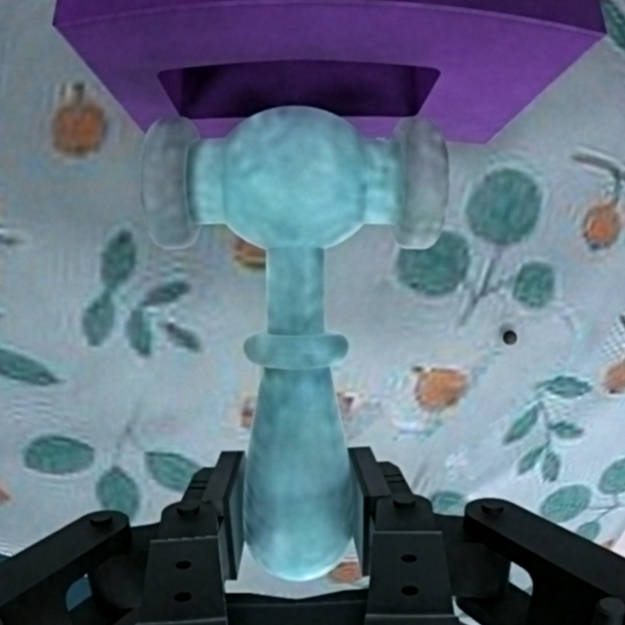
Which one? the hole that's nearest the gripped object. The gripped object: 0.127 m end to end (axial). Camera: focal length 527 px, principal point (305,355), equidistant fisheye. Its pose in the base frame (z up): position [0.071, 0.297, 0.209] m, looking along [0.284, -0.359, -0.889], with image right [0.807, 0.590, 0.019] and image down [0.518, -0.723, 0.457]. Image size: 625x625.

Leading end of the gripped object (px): (294,109)
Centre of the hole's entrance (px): (298,91)
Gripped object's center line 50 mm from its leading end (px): (294,303)
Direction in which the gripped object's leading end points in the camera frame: [0.00, -0.99, -0.15]
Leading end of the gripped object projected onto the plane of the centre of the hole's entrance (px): (294,77)

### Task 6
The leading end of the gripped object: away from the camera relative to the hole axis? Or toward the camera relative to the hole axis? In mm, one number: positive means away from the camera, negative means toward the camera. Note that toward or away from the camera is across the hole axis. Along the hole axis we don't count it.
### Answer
-9

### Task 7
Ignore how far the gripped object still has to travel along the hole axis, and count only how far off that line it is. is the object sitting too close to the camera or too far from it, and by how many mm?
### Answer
too close to the camera, 9 mm

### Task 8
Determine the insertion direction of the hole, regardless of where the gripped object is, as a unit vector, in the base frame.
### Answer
[-0.54, 0.74, -0.40]

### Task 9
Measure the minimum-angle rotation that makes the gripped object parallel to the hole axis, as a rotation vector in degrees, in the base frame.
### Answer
[-4, -3, 0]

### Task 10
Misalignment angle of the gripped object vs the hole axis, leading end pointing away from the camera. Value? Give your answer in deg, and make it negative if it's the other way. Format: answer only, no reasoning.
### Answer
-5

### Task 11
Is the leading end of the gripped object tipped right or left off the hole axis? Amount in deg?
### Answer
Right, 1°

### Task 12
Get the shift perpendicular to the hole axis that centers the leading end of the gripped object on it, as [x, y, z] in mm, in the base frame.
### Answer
[3.1, -2.2, -8.3]
